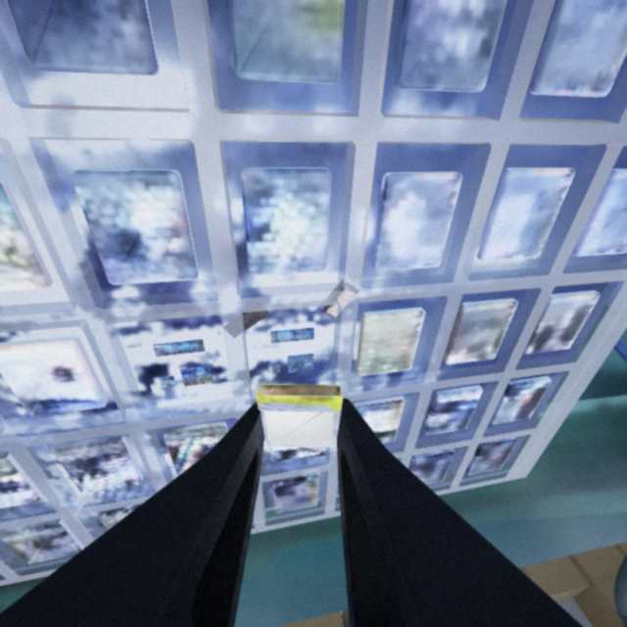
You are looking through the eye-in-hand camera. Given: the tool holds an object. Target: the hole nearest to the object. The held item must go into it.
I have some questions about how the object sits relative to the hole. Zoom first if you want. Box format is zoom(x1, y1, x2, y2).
zoom(150, 230, 440, 520)
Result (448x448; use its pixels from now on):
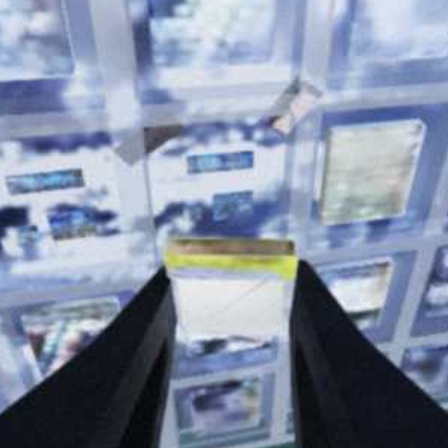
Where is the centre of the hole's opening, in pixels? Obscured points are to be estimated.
[221, 199]
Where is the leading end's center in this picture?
[234, 279]
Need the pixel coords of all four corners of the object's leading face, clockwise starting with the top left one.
[165, 235], [297, 236], [290, 315], [182, 314]
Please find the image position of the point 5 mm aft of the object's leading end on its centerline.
[232, 300]
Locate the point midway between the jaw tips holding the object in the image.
[234, 283]
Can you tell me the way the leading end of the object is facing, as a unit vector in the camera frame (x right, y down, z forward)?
[0.02, -0.67, 0.74]
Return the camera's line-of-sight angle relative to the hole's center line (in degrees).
41°
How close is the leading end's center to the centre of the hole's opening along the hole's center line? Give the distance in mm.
21.6 mm
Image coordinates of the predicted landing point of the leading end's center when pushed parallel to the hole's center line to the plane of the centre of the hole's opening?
[220, 214]
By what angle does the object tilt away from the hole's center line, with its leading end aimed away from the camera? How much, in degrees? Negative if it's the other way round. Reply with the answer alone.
-8
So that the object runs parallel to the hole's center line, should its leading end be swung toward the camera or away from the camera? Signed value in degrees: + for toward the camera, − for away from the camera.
-8
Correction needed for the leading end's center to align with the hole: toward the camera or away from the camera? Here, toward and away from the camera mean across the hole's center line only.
toward
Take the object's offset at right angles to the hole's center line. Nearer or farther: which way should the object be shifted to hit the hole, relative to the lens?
Nearer
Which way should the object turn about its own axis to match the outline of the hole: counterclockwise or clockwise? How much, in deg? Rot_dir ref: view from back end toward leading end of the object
clockwise, 3°
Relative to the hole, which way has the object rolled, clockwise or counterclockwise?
counterclockwise
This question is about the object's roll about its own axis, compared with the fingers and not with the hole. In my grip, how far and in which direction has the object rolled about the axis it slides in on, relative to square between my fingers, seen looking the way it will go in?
3° counterclockwise
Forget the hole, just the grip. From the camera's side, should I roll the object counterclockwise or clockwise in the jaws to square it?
clockwise
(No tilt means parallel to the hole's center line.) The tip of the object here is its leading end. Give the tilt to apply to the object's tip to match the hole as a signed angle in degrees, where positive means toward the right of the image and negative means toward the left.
-14°
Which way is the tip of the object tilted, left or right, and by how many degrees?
Right, 14 degrees
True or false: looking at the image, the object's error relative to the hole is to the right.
False
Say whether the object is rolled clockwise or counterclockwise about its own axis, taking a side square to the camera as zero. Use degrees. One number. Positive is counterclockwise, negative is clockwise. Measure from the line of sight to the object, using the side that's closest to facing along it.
4
